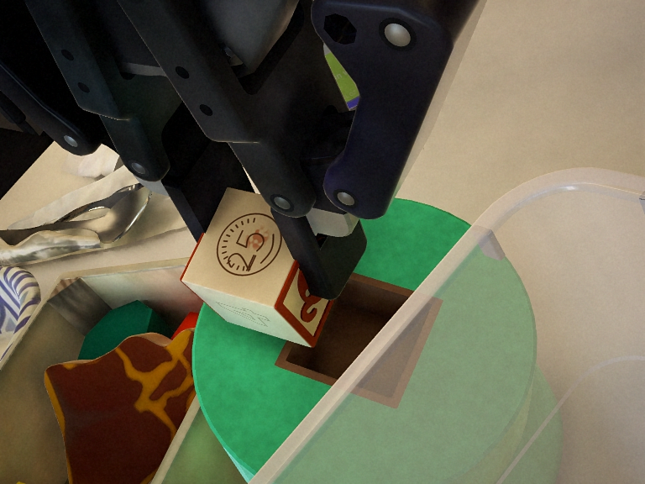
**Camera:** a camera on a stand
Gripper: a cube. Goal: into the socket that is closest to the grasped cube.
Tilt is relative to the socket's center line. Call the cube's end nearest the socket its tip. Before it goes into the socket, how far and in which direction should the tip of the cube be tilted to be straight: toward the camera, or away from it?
4° toward the camera
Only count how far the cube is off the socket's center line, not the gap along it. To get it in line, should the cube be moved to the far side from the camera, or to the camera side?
To the camera side, 15 mm.
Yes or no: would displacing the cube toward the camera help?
Yes
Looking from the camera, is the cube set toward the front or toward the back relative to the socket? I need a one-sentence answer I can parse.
It is set toward the back.
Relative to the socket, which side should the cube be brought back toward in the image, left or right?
Right
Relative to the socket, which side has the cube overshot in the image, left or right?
Left
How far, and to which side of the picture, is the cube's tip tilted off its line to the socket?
12° to the right
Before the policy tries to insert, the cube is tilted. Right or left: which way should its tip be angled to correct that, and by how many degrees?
Left, 12 degrees
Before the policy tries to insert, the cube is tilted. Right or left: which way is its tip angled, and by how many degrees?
Right, 12 degrees
